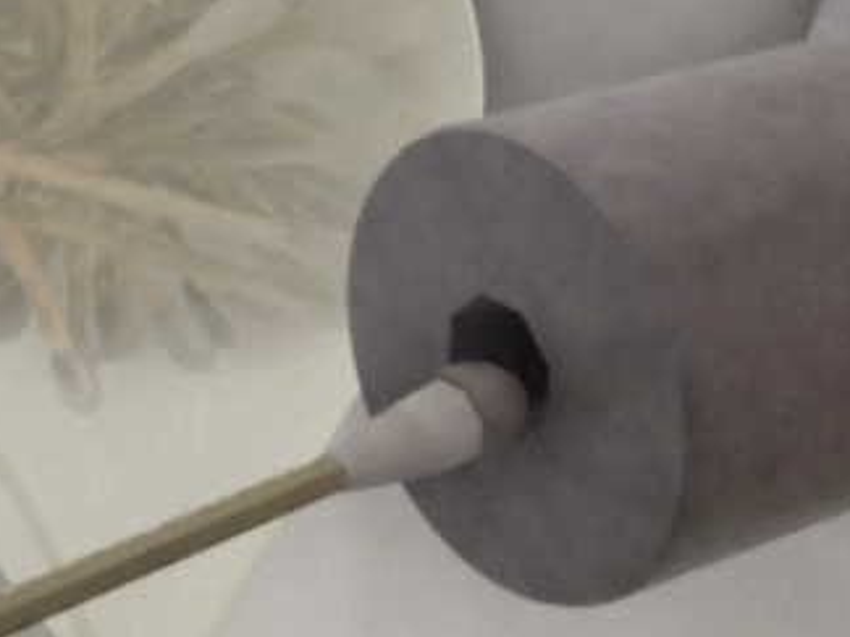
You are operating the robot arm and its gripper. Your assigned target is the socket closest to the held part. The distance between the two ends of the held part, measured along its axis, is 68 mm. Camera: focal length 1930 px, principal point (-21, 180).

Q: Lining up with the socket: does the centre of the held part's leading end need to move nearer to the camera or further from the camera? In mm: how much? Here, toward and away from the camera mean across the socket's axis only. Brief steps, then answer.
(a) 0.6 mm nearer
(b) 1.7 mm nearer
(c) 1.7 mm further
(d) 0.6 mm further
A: Leading end at (514, 394), socket at (497, 368)
Gap along the axis ≈ 0.9 mm
Pushed straight in, it lands at (526, 391)
Its miss has a component of 19.3 px nearer to the camera
Scale that way ≈ 11.27 px/mm
Offset = 19.3 / 11.27 = 1.7 mm
So: c
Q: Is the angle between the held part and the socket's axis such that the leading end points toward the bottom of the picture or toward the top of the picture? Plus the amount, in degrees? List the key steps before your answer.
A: Leading end at (514, 394)
30 mm back along its center line: (64, 587)
If it were straight, that would be at (41, 543)
The difference has a component of 49.2 px toward the bottom of the picture
At about 20.93 px/mm, that's 49.2 / 20.93 = 2.4 mm
Its tail end leans asin(2.4 / 30) = 5° that way, so its leading end points toward the top of the picture
So: up, 5 deg
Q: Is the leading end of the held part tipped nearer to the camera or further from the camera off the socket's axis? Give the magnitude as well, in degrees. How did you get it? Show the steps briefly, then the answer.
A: If it were straight, the held part would be seen about 52° from end-on
It's seen about 51° from end-on
Its tail end leans 52 - 51 = 1° nearer to the camera, so its leading end points further from the camera
So: further, 1 deg
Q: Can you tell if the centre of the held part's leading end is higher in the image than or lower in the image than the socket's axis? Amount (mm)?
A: lower, 1.7 mm
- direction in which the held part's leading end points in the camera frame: [0.85, -0.26, 0.45]
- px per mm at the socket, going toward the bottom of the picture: 17.9
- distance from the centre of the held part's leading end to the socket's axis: 2.4 mm
